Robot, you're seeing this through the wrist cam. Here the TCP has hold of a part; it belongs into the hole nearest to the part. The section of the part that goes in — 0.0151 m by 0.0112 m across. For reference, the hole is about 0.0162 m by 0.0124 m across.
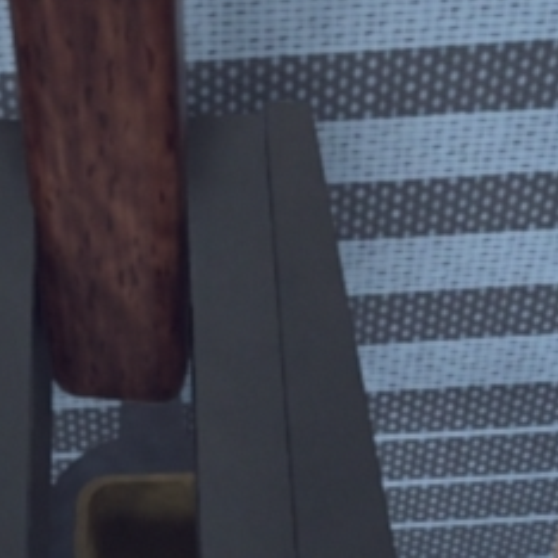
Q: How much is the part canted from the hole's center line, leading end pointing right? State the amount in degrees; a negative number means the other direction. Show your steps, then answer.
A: Leading end at (123, 376)
30 mm back along its center line: (109, 168)
If it were straight, that would be at (105, 160)
The difference has a component of 3.2 px right
At about 10.45 px/mm, that's 3.2 / 10.45 = 0.3 mm
Its rear end leans asin(0.3 / 30) = 1° that way, so its leading end points left
Answer: -1

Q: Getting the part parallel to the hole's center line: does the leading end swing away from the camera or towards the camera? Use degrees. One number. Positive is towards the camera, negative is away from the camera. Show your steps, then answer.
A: If it were straight, the part would be seen about 43° from end-on
It's seen about 40° from end-on
Its rear end leans 43 - 40 = 3° towards the camera, so its leading end points away from the camera
Answer: 3

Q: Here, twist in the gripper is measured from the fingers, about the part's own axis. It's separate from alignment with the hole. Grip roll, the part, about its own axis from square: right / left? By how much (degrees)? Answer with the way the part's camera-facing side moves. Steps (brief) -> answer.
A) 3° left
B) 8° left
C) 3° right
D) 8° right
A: Across its leading end, its midline runs from (62, 371) to (184, 381)
Square in the fingers, that would run from (61, 378) to (184, 375)
So it's rolled about 8° left
Answer: B

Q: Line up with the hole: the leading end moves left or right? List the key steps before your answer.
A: Leading end at (123, 376), hole at (152, 523)
Gap along the axis ≈ 26.1 mm
Pushed straight in, it lands at (134, 523)
Its miss has a component of 17.6 px left
Scale that way ≈ 8.09 px/mm
Offset = 17.6 / 8.09 = 2.2 mm
Answer: right

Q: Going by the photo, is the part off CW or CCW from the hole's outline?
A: It's off 8° CW.

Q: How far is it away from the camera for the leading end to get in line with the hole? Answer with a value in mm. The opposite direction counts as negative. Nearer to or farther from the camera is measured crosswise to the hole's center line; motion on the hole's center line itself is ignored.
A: -0.2

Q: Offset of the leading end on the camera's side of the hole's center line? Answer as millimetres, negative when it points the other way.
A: -0.2

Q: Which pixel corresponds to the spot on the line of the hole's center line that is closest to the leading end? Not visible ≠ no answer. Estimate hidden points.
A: (142, 377)

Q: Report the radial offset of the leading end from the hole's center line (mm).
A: 2.2 mm
